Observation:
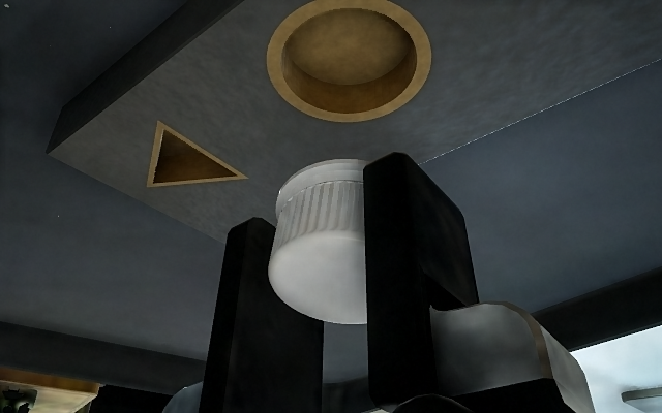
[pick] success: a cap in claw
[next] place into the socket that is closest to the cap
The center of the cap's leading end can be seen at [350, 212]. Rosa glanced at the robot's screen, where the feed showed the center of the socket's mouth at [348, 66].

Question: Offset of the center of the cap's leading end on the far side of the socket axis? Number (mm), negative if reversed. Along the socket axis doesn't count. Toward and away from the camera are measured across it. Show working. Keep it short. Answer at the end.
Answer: Leading end at [350, 212], socket at [348, 66]
Gap along the axis ≈ 37.1 mm
Pushed straight in, it lands at [347, 72]
Its miss has a component of 5.6 px away from the camera
Scale that way ≈ 3.45 px/mm
Offset = 5.6 / 3.45 = 1.6 mm
Answer: 1.6
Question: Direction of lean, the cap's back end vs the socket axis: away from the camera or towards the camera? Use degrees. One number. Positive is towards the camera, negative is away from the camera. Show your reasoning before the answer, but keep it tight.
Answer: Leading end at [350, 212]
10 mm back along its center line: [346, 255]
If it were straight, that would be at [351, 261]
The difference has a component of 4.6 px towards the camera
At about 2.68 px/mm, that's 4.6 / 2.68 = 1.7 mm
Its back end leans asin(1.7 / 10) = 10° that way, so its leading end points away from the camera
Answer: 10
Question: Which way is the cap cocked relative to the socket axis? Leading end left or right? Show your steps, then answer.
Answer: Leading end at [350, 212]
10 mm back along its center line: [346, 255]
If it were straight, that would be at [351, 261]
The difference has a component of 4.8 px left
At about 5.8 px/mm, that's 4.8 / 5.8 = 0.8 mm
Its back end leans asin(0.8 / 10) = 5° that way, so its leading end points right
Answer: right
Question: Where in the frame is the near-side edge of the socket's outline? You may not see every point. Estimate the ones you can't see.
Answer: [347, 8]
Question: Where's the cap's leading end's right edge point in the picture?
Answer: [425, 215]
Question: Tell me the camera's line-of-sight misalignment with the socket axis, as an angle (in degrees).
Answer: 42°
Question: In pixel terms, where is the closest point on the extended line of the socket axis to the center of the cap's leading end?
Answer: [352, 207]
